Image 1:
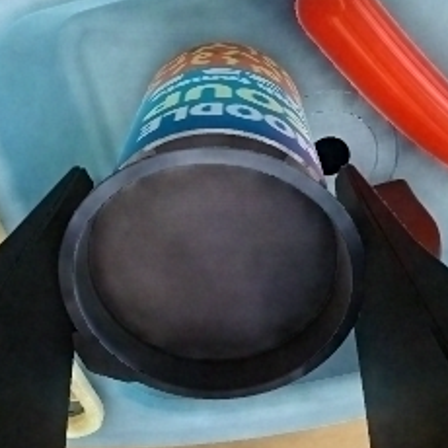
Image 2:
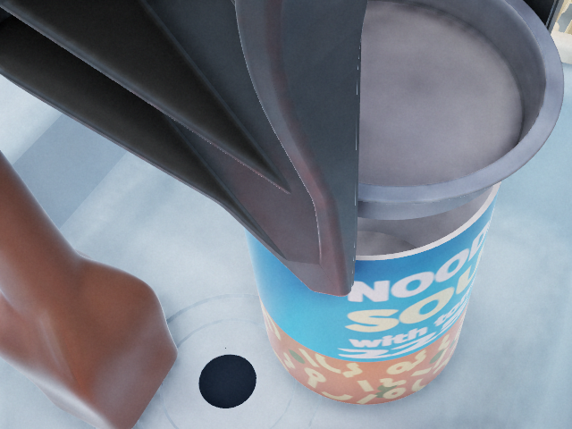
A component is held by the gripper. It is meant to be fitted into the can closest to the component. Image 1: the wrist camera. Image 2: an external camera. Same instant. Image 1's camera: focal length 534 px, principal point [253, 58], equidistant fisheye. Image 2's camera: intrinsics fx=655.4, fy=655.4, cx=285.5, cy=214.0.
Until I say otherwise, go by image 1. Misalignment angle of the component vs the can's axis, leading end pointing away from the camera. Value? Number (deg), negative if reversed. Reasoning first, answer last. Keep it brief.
If it were straight, the component would be seen about 38° from end-on
It's seen about 32° from end-on
Its tail end leans 38 - 32 = 6° closer to the camera, so its leading end points farther from the camera
Final answer: 6

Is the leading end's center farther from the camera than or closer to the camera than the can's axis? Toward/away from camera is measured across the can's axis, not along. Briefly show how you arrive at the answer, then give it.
Image 1: leading end at [213, 265], can at [217, 237]
Image 2: leading end at [379, 98], can at [364, 145]
Let g be the gap along the axis, d the offset away from image 1's camera, and s the offset to the right in image 1
s ≈ -0.7 mm
In image 1 it looks 6.6 mm out along the axis: 0.58 g + 0.82 d = 6.6
In image 2 it looks 3.0 mm across the axis (right is positive): -0.77 d - 0.64 s = 3.0
Solving: g = 16.1 mm, d = -3.3 mm
Final answer: Closer

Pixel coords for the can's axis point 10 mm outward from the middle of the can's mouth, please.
[216, 260]

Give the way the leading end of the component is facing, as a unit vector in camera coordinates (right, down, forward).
[-0.04, -0.18, 0.98]

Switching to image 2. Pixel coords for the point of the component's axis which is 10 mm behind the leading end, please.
[385, 63]

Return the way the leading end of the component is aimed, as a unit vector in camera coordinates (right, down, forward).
[0.01, 0.53, 0.85]

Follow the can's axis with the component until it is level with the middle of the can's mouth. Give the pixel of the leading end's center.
[377, 151]

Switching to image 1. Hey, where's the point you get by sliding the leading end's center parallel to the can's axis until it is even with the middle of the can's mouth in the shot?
[214, 226]
